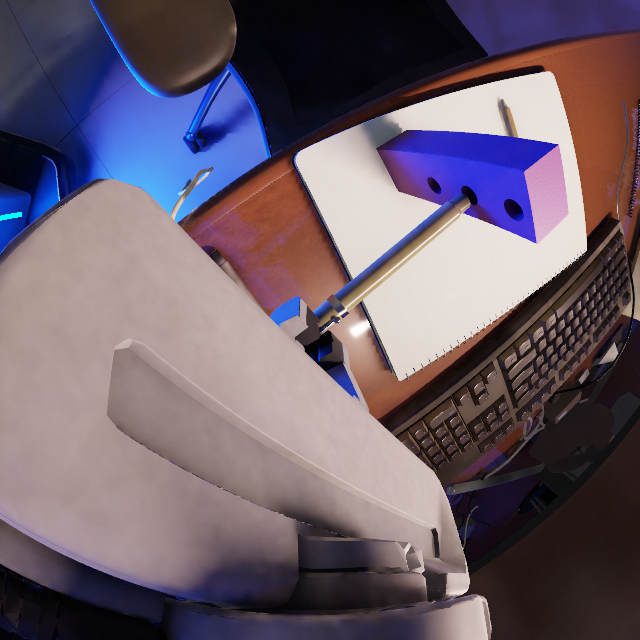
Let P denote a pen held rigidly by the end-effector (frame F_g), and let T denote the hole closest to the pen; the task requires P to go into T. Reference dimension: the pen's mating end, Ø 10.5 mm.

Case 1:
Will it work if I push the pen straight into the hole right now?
No. Tilt the pen's back end 3° toward the top of the picture, pivoting on its leading end. Move the pen 4.0 mm to the near side. Then slide it straight in.

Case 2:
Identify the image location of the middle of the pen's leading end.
(464, 199)

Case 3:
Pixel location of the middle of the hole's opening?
(469, 195)

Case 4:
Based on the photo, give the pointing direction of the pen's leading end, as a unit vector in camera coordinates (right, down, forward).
[0.76, -0.64, -0.07]

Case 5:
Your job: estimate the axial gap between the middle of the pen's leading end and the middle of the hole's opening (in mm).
1.4 mm

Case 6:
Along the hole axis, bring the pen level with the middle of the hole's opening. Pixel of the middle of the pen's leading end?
(466, 198)

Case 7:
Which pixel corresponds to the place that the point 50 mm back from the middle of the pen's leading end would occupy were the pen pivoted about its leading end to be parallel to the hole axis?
(394, 252)
